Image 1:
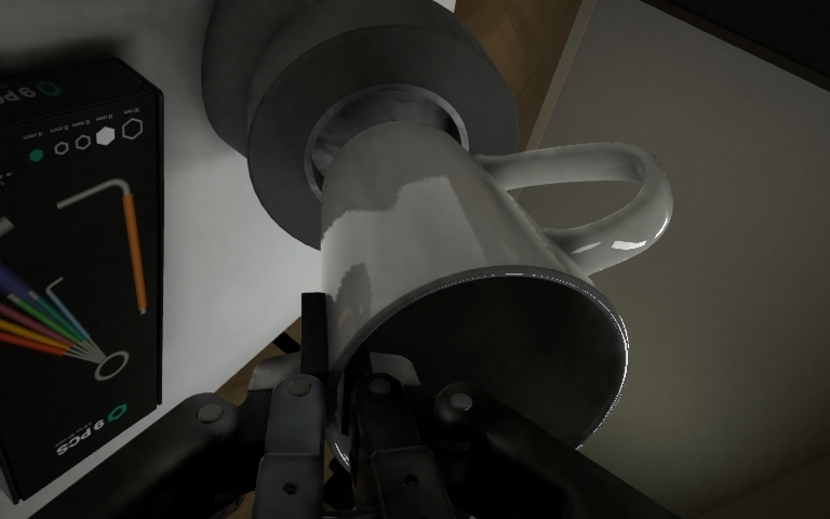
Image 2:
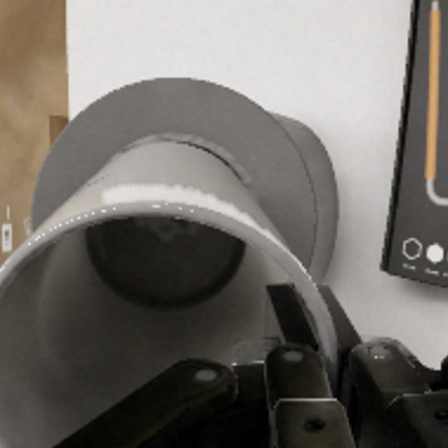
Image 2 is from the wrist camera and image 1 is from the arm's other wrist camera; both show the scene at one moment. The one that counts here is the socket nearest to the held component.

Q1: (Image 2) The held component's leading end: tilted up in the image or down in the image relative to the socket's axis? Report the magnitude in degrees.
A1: Up, 12 degrees

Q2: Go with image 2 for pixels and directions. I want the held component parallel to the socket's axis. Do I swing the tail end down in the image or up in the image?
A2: Up

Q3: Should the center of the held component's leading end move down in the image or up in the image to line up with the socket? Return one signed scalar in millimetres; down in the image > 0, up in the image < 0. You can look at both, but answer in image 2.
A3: 0

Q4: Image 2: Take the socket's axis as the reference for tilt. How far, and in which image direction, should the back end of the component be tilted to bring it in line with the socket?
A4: 2° to the left

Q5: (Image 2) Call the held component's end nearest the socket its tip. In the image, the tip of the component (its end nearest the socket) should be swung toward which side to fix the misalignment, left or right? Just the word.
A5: right

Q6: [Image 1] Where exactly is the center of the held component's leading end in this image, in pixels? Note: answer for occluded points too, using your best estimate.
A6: (400, 196)

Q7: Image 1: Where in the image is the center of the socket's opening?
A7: (388, 161)

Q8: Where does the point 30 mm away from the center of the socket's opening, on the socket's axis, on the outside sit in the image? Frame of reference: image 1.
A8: (399, 199)

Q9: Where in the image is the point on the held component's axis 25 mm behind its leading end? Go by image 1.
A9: (410, 222)

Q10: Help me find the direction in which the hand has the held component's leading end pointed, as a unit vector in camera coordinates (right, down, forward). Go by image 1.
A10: [-0.19, -0.52, 0.83]

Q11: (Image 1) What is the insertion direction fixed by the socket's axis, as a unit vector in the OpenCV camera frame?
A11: [-0.20, -0.68, 0.70]

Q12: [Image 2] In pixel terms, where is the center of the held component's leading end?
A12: (166, 227)

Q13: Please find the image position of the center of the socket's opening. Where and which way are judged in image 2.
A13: (172, 222)

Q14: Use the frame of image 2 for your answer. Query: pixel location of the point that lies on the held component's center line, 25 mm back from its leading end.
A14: (164, 246)

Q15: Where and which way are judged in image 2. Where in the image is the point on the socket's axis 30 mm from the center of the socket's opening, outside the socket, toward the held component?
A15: (168, 227)

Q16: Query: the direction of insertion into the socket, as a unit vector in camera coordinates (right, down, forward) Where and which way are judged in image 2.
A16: [0.02, -0.22, 0.98]

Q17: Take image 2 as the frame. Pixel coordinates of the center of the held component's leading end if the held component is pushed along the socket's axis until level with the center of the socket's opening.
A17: (170, 222)

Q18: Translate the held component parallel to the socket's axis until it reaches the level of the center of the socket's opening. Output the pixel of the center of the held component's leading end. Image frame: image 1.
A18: (389, 160)

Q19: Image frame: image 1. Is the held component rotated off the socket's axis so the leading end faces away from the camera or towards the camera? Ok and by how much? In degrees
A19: Away, 12 degrees

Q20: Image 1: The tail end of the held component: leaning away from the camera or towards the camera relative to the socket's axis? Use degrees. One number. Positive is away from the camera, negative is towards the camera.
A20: -12
